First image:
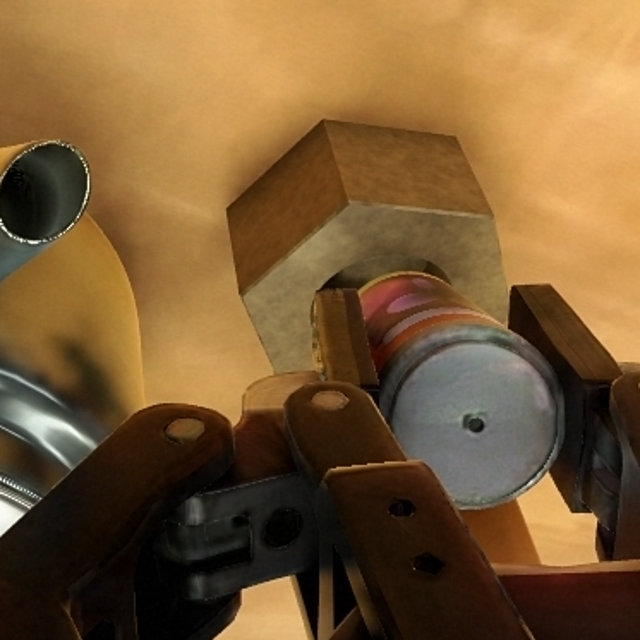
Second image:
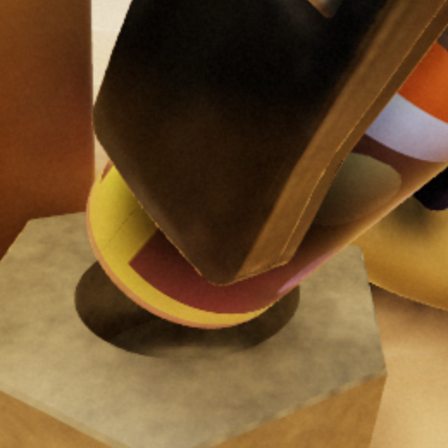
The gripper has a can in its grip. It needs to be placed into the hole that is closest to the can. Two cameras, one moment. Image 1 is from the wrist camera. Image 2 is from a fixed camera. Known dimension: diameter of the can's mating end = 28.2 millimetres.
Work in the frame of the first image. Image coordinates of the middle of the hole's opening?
x=382, y=307
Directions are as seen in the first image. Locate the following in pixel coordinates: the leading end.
x=406, y=336
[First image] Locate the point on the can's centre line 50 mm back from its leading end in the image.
x=453, y=414
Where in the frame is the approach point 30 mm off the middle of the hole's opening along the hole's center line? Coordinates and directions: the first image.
x=417, y=421
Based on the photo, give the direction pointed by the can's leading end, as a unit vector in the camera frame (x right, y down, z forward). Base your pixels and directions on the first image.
[-0.02, -0.11, 0.99]
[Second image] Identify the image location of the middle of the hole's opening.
x=193, y=287
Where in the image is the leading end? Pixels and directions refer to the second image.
x=189, y=238
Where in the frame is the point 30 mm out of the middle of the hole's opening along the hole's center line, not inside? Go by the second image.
x=208, y=90
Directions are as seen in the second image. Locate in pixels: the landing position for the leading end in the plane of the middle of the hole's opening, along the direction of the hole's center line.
x=185, y=299
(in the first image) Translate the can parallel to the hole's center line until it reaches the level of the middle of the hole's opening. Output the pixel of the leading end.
x=394, y=301
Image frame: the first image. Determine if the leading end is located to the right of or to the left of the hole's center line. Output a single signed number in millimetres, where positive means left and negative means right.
-2.9
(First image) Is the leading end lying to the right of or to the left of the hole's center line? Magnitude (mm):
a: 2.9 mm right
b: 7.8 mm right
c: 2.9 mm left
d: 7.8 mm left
a
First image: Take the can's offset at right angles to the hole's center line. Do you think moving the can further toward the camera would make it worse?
Yes
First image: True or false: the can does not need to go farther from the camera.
False
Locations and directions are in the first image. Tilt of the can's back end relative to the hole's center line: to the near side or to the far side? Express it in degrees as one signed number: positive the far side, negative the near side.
-34
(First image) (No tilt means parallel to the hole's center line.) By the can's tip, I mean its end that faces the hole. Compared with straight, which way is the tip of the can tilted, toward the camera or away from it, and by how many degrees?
Away from the camera, 34°
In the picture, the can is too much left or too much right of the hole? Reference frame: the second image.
Too much left
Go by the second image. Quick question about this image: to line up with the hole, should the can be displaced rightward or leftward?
It should be displaced rightward.
